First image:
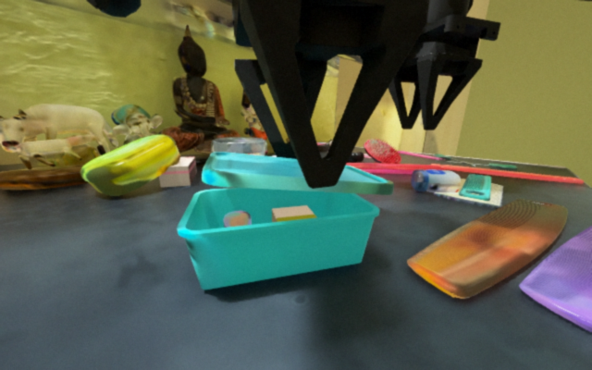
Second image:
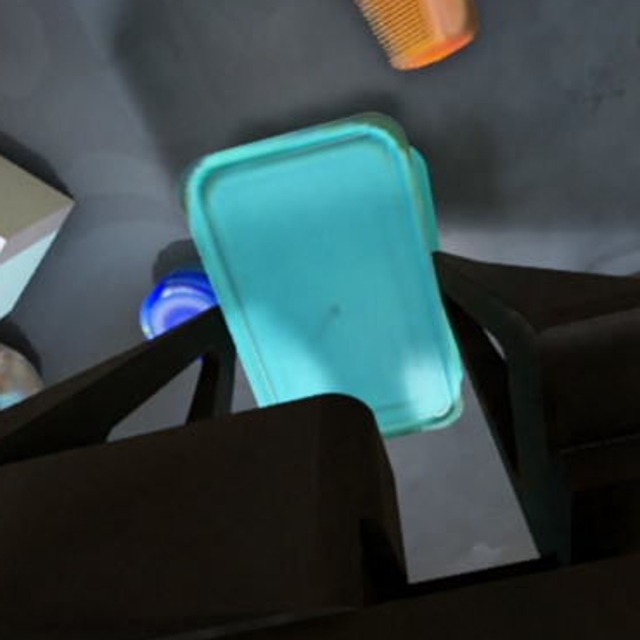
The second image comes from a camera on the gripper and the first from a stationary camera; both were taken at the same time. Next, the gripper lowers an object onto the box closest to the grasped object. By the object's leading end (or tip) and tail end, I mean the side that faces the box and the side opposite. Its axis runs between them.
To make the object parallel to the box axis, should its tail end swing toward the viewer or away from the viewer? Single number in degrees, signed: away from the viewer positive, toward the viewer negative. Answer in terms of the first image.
-2
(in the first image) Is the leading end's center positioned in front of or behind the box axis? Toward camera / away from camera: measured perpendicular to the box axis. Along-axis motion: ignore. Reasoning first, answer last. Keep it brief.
The first image: leading end at [295, 175], box at [280, 200]
The second image: leading end at [333, 300], box at [355, 303]
Let g be the gap along the axis, d the offset away from the first image's camera, and s the offset to the right in the first image
s ≈ 10.2 mm
In the first image it looks 15.8 mm out along the axis: 0.94 g + 0.35 d - 0.01 s = 15.8
In the second image it looks -7.3 mm across the axis (right is positive): -1.0 d + 0.05 s = -7.3
Solving: g = 14.0 mm, d = 7.8 mm
=> behind
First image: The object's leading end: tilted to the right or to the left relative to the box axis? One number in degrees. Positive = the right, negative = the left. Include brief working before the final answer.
Leading end at [295, 175]
10 mm back along its center line: [298, 160]
If it were straight, that would be at [296, 160]
The difference has a component of 1.9 px to the right
At about 1.56 px/mm, that's 1.9 / 1.56 = 1.2 mm
Its tail end leans asin(1.2 / 10) = 7° that way, so its leading end points to the left
=> -7
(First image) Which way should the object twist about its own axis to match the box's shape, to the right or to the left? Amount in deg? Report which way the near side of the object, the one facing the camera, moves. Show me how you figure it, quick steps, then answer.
Across its leading end, its midline runs from [206, 169] to [366, 180]
Matched to the box, that would run from [206, 168] to [367, 181]
So it's rolled about 1° to the right
=> left, 1 degree
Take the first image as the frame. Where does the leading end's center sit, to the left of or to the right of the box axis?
right
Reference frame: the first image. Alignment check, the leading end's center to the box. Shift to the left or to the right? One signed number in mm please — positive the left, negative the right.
10.2
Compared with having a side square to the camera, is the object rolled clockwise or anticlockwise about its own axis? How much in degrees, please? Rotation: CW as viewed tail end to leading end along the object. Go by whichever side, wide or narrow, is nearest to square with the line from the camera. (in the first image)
anticlockwise, 18 degrees
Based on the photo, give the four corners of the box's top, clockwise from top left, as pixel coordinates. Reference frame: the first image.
[196, 189], [335, 181], [388, 213], [170, 237]
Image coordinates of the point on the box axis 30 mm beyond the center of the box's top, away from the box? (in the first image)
[279, 152]
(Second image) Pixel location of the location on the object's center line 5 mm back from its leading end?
[332, 307]
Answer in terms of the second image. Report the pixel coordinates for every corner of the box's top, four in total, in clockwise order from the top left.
[212, 186], [422, 136], [465, 392], [307, 425]
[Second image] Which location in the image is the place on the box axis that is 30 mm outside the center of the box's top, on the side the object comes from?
[359, 356]
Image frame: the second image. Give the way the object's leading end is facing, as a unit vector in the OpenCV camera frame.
[-0.02, -0.29, 0.96]
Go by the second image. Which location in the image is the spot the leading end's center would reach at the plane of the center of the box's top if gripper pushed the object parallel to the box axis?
[334, 279]
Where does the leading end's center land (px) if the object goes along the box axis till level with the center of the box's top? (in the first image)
[295, 196]
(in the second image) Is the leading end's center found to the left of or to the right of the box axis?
left
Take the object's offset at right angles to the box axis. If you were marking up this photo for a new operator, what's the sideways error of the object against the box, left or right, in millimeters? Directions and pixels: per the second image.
Left, 7.8 mm
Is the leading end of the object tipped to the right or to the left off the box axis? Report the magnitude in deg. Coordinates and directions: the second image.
right, 2 degrees
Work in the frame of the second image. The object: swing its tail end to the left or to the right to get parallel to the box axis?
right
